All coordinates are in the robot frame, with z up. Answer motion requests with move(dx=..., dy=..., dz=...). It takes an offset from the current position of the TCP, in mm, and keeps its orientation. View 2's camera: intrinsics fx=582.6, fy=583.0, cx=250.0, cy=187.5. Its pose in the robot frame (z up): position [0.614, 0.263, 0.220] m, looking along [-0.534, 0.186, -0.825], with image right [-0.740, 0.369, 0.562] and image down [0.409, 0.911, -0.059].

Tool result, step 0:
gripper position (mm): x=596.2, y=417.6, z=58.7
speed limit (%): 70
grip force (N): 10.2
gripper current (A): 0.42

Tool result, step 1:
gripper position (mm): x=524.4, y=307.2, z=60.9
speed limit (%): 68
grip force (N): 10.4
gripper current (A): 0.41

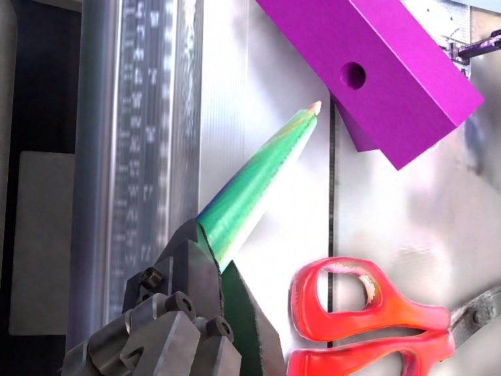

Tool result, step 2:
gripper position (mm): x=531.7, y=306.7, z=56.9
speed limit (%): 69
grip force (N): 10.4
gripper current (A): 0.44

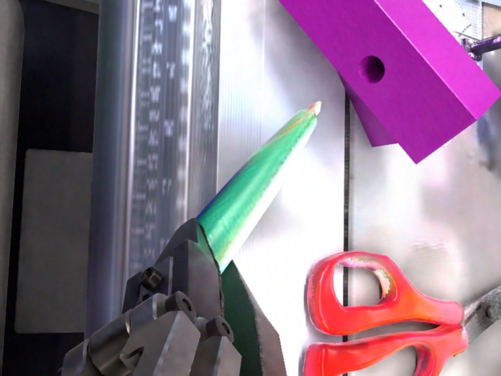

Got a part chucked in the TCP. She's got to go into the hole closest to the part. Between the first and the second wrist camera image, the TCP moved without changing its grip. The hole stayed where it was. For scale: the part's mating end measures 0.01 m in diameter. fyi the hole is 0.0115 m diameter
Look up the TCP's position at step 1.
x=524.4, y=307.2, z=60.9

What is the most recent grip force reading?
10.4 N

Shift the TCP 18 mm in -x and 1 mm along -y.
move(dx=-18.0, dy=-1.0, dz=0.0)
